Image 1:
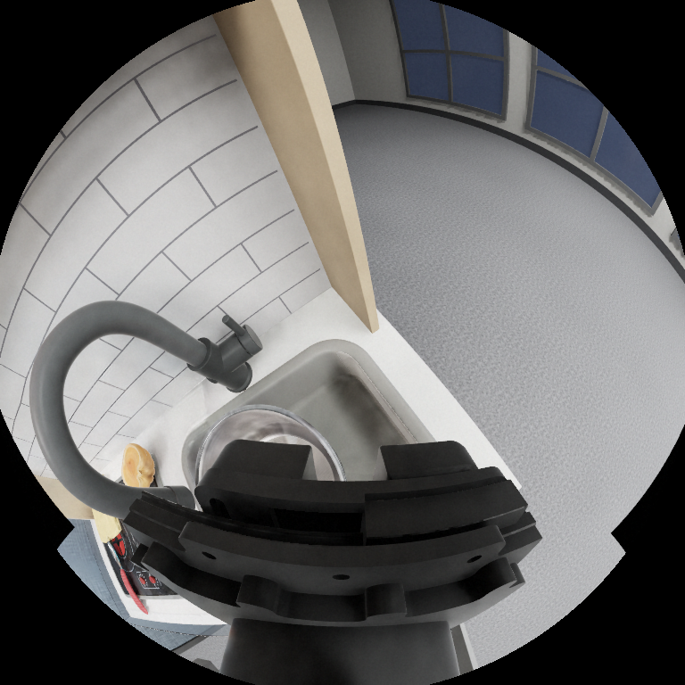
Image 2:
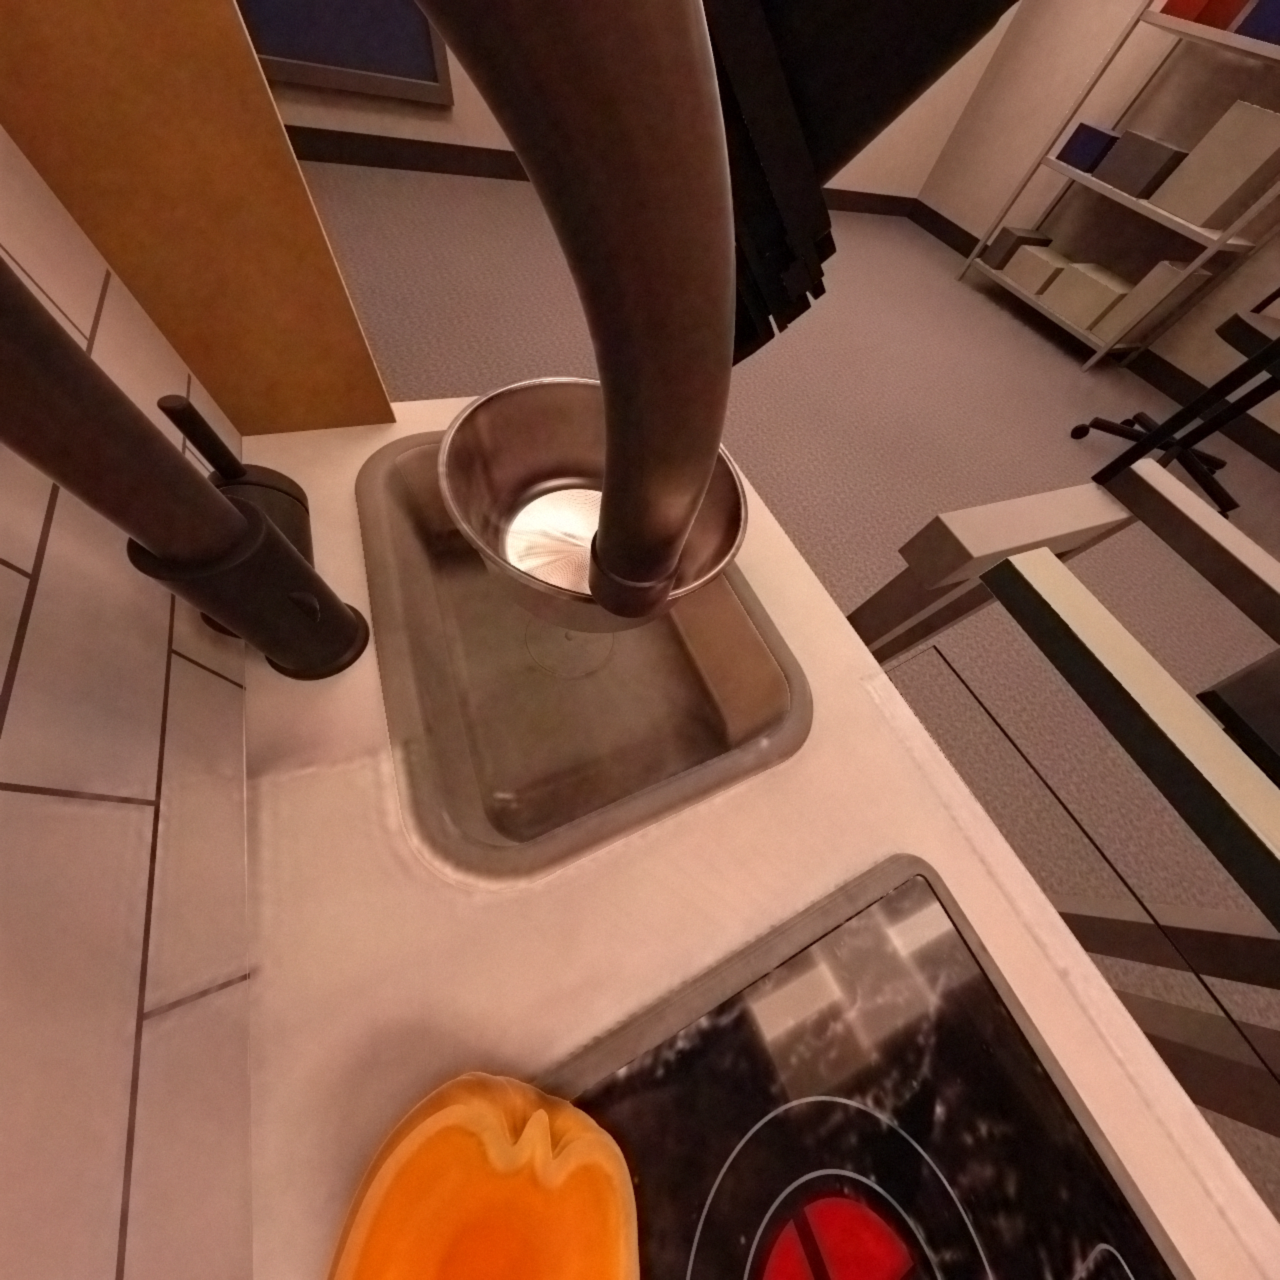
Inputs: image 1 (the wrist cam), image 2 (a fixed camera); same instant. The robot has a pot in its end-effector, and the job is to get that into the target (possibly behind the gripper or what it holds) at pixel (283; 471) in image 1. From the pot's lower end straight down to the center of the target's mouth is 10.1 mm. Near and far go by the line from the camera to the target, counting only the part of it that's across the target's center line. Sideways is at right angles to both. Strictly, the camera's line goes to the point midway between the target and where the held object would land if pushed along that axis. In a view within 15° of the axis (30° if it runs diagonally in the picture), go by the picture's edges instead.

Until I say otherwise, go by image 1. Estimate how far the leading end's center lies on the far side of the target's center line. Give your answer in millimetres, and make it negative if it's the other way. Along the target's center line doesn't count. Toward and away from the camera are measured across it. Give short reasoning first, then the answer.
Image 1: leading end at (288, 481), target at (283, 471)
Image 2: leading end at (591, 549), target at (571, 573)
Let g be the gap along the axis, d the offset away from image 1's camera, and s the offset downward in image 1
s ≈ 9.7 mm
In image 1 it looks -2.9 mm out along the axis: 0.44 g + 0.9 d - 0.04 s = -2.9
In image 2 it looks 12.6 mm out along the axis: 0.6 g - 0.8 d + 0.03 s = 12.6
Solving: g = 10.2 mm, d = -7.8 mm
=> -7.8
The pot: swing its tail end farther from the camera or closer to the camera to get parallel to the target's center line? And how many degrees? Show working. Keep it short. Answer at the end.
If it were straight, the pot would be seen about 25° from end-on
It's seen about 28° from end-on
Its tail end leans 28 - 25 = 3° farther from the camera, so its leading end points closer to the camera
=> closer, 3°
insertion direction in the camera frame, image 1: [0.21, 0.41, 0.89]
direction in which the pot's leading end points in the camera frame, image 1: [0.23, 0.35, 0.91]
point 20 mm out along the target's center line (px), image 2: (572, 547)
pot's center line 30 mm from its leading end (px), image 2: (599, 505)
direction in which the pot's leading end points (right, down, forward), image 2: [-0.23, 0.43, 0.87]
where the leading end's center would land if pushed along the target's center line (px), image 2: (590, 562)
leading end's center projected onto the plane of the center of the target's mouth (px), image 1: (293, 480)
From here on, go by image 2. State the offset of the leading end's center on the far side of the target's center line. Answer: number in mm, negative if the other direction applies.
8.5
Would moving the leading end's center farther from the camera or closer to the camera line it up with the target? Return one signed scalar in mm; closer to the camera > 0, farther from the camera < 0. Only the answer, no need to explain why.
8.5
